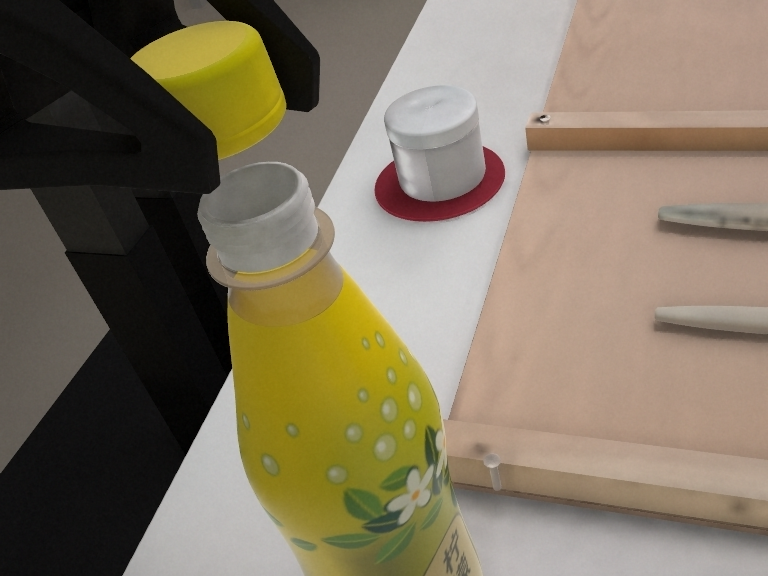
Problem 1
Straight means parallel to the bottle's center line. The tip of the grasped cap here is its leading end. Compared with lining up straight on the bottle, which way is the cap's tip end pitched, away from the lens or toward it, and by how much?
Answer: Toward the lens, 1.8°
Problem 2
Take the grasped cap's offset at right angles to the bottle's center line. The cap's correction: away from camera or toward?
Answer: Away from the camera.
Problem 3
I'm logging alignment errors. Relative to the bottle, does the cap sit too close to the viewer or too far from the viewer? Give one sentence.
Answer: It sits too close to the viewer.
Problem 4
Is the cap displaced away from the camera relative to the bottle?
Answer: No
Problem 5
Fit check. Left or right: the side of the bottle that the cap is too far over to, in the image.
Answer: Left
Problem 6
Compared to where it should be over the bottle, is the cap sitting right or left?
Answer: left
